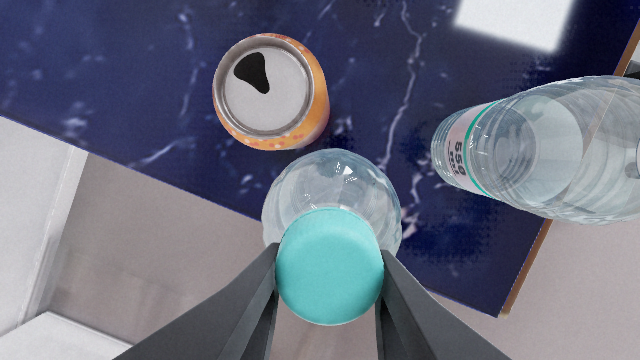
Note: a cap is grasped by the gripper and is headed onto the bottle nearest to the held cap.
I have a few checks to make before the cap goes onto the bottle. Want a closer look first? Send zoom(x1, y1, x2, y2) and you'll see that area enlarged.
zoom(240, 150, 430, 340)
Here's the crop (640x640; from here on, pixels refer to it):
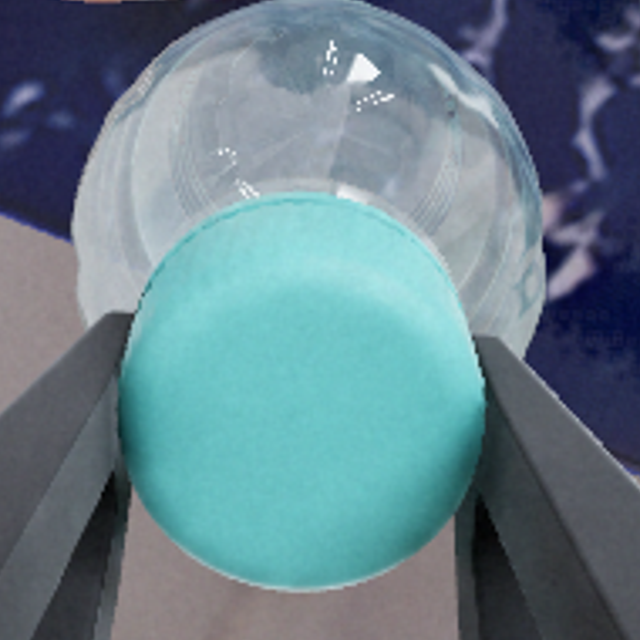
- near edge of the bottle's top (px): (313, 178)
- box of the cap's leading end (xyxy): [132, 191, 465, 502]
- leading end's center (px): (299, 351)
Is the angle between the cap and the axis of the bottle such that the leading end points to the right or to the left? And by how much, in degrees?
left, 2°
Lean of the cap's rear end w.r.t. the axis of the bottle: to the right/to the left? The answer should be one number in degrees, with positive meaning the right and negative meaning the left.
2
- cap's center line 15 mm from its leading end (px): (300, 425)
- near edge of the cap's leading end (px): (312, 190)
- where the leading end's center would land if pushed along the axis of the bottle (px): (299, 345)
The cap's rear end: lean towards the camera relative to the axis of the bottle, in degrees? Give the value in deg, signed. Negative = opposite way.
-6
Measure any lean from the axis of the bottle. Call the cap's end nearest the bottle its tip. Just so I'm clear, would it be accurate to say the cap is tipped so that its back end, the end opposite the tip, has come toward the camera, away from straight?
No
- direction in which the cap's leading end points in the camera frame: [0.02, -0.20, 0.98]
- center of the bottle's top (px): (299, 344)
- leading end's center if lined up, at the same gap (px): (299, 350)
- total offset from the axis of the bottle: 0.0 mm
